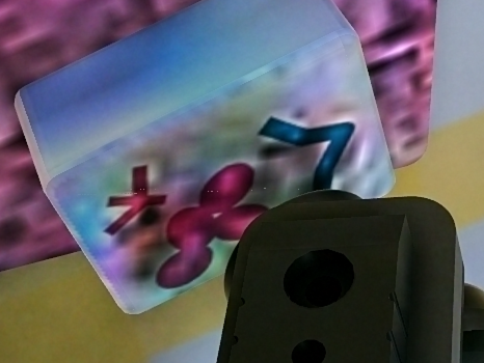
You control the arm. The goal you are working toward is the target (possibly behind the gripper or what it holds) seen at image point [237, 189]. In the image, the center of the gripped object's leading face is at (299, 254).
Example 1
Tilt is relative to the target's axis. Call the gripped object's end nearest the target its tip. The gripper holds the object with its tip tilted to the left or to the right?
The tip is tilted to the left.

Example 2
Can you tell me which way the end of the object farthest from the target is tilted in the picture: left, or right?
Right

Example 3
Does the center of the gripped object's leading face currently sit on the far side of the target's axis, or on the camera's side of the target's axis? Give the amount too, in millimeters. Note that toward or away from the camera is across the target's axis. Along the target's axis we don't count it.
far side, 2.0 mm

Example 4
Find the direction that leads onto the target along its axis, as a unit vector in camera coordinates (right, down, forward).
[-0.36, -0.63, 0.69]

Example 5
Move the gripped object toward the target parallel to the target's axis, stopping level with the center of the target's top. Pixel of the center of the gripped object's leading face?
(262, 188)
